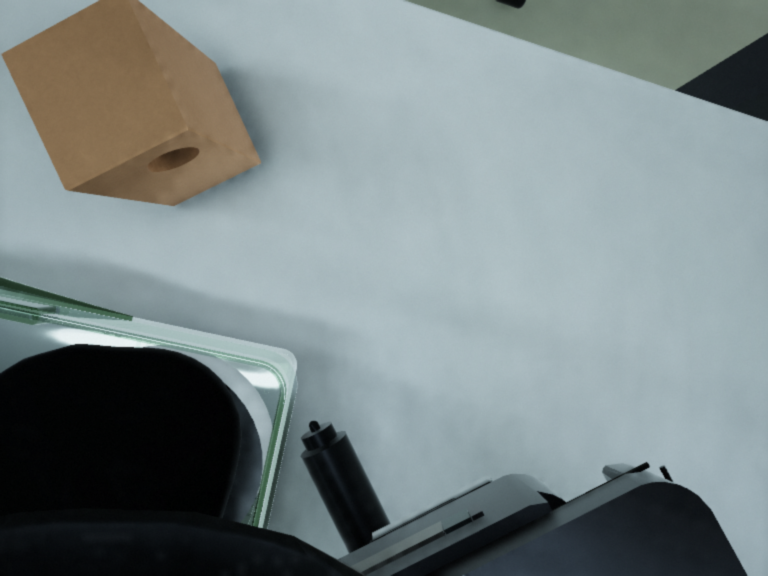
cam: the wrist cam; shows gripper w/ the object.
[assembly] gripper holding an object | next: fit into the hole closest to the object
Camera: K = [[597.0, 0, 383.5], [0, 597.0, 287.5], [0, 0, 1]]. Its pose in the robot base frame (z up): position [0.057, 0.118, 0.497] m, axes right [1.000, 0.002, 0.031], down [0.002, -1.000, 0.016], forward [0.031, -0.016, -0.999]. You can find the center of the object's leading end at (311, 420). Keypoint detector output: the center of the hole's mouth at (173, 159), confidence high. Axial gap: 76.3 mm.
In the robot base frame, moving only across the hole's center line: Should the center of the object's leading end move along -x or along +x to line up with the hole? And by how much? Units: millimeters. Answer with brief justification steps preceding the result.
Move right ≈ -3.8 mm, along [0.89, 0.41, -0.19]
Move to the far side ≈ 5.3 mm, along [-0.17, -0.08, -0.98]
x: -3.8 × 0.89 + 5.3 × -0.17 = -4.3 mm
Answer: -x, 4.3 mm
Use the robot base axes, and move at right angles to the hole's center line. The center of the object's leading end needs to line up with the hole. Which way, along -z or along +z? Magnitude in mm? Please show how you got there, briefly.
Move right ≈ -3.8 mm, along [0.89, 0.41, -0.19]
Move to the far side ≈ 5.3 mm, along [-0.17, -0.08, -0.98]
z: -3.8 × -0.19 + 5.3 × -0.98 = -4.5 mm
Answer: -z, 4.5 mm
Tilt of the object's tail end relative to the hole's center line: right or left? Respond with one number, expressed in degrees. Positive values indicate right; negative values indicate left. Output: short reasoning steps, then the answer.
Leading end at (311, 420)
30 mm back along its center line: (363, 525)
If it were straight, that would be at (360, 525)
The difference has a component of 2.8 px right
At about 3.97 px/mm, that's 2.8 / 3.97 = 0.7 mm
Its tail end leans asin(0.7 / 30) = 1° that way, so its leading end points left
Answer: +1
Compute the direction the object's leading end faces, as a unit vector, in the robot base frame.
[-0.44, 0.90, -0.01]
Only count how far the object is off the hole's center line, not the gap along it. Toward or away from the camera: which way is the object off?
Toward the camera
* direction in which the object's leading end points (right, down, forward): [-0.44, -0.90, -0.02]
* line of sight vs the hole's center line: 73°
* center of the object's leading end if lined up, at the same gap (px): (296, 424)
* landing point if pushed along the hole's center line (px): (185, 148)
